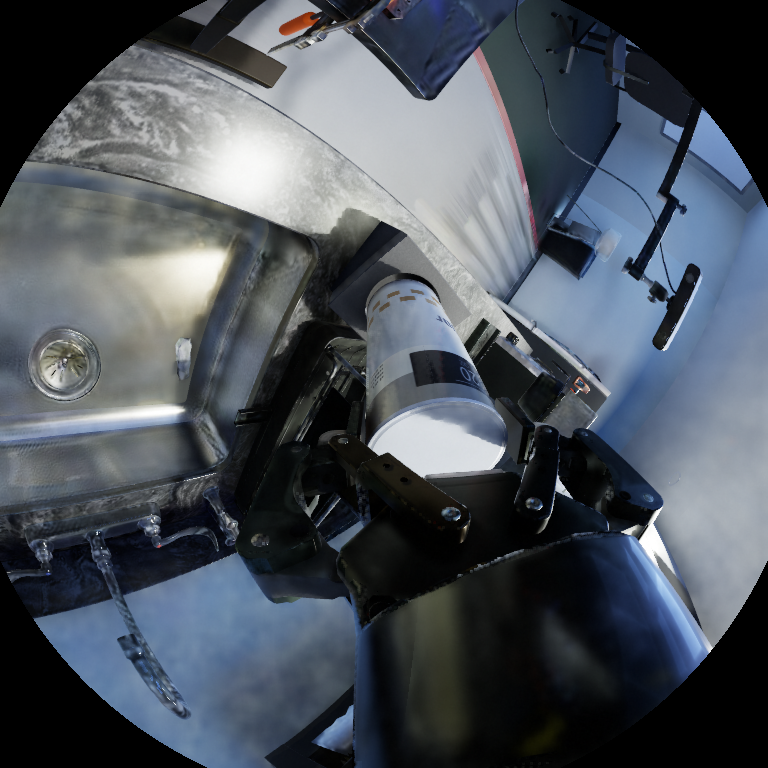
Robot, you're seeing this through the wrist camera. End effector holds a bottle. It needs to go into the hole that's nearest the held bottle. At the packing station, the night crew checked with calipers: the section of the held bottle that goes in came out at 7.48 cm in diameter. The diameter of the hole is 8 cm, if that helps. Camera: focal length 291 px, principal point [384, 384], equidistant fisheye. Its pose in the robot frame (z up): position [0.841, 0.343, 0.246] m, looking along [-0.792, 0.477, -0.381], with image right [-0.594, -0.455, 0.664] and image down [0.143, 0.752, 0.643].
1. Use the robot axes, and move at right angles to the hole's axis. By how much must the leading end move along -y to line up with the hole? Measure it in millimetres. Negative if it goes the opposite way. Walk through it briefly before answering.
Move right ≈ 1.2 mm, along [-0.49, -0.72, 0.49]
Move to the far side ≈ 0.5 mm, along [-0.51, 0.69, 0.51]
y: 1.2 × -0.72 + 0.5 × 0.69 = -0.5 mm
=> 0.5
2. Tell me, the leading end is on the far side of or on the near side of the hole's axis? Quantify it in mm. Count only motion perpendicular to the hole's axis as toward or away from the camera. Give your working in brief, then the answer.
Leading end at [404, 314], hole at [403, 310]
Gap along the axis ≈ 13.9 mm
Pushed straight in, it lands at [402, 309]
Its miss has a component of 0.5 px to the near side
Scale that way ≈ 0.89 px/mm
Offset = 0.5 / 0.89 = 0.6 mm
=> Near side, 0.6 mm
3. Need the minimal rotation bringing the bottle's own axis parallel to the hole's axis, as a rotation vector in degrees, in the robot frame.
[2, 1, -2]
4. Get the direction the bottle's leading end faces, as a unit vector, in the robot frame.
[-0.69, -0.05, -0.72]
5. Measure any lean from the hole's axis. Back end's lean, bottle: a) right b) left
b
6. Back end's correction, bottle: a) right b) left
a
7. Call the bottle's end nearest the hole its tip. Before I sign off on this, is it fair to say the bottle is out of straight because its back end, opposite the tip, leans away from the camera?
Yes
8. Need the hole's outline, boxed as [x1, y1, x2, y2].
[365, 272, 440, 344]
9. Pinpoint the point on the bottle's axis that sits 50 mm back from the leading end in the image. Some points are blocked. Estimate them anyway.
[410, 337]
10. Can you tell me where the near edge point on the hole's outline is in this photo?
[391, 275]
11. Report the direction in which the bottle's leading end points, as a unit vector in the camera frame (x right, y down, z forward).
[-0.04, -0.60, 0.80]
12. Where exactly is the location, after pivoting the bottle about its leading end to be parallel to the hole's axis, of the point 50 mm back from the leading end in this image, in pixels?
[410, 334]
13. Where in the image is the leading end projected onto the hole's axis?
[405, 314]
